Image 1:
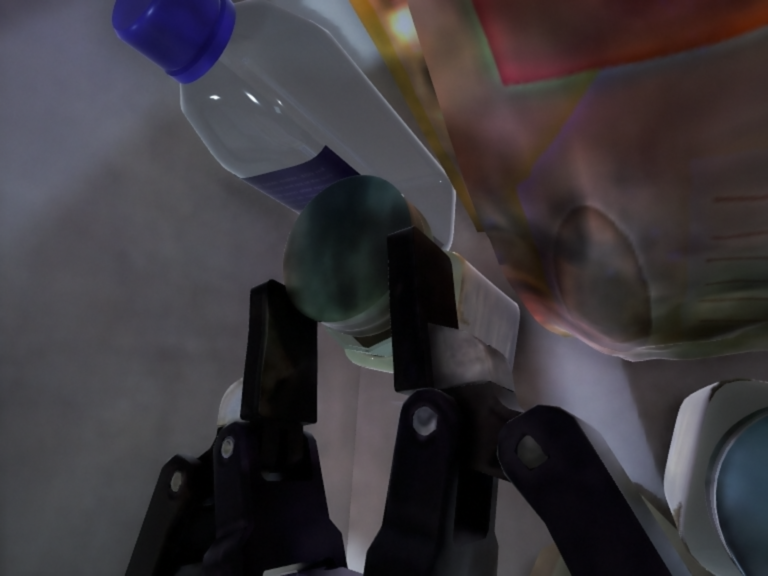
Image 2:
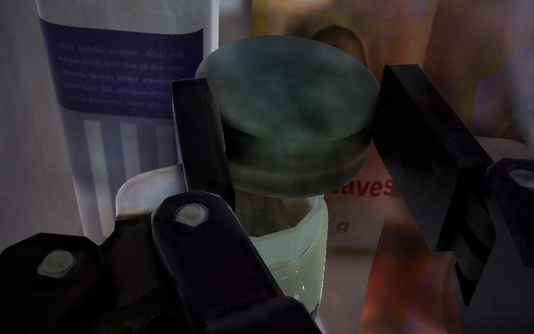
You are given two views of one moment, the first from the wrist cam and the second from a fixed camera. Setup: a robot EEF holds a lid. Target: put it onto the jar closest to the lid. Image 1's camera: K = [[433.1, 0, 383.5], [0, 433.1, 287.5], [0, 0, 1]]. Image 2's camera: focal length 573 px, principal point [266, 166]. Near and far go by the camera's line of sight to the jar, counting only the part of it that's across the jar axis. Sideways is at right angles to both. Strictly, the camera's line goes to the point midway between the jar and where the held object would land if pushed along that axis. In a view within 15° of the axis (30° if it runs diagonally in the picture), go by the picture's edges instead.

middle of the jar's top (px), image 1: [366, 293]
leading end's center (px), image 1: [368, 264]
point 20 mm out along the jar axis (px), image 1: [329, 277]
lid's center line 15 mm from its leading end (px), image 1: [341, 246]
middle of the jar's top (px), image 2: [249, 180]
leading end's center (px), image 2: [280, 135]
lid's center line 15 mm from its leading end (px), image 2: [287, 84]
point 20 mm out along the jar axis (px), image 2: [253, 119]
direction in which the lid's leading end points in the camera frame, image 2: [-0.09, 0.75, 0.65]
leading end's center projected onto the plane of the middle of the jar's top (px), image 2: [277, 165]
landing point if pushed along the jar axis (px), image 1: [386, 273]
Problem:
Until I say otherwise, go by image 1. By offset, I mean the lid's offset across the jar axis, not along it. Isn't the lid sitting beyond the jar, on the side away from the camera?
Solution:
No
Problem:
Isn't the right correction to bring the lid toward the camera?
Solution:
No
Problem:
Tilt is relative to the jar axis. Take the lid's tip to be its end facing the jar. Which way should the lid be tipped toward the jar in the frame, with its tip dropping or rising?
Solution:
rising
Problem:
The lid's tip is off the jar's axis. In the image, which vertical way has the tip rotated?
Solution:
Down
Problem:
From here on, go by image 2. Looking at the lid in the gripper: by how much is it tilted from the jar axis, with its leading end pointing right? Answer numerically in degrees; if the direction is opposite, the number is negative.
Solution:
-1.3
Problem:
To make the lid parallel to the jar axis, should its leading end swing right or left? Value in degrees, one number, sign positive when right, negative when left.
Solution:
1.3
